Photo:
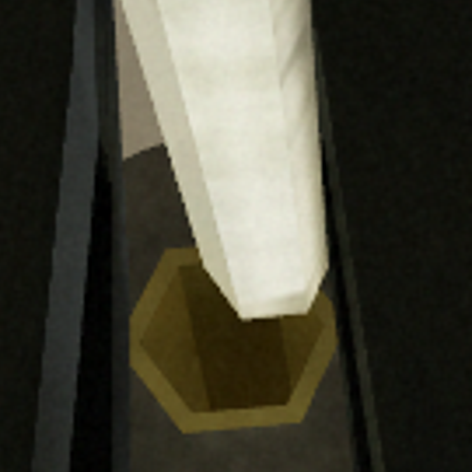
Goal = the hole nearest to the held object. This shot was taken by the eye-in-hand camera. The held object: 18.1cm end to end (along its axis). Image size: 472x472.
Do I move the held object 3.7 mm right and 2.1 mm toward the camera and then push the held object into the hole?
Not yet. That move goes the wrong way. Swing the held object's tail end 15.5 deg away from the camera, pivoting on its leading end. Shift the held object 3.7 mm left and 2.1 mm toward the camera. Then guide it straight in.
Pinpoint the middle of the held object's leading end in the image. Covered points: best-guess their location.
[269, 259]
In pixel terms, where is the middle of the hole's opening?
[231, 334]
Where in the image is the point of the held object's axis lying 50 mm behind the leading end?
[245, 117]
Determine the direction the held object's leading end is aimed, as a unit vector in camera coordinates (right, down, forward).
[0.05, 0.32, 0.95]
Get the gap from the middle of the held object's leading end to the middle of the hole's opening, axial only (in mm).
7.2 mm
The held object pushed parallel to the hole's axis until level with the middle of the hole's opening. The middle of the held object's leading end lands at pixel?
[275, 299]
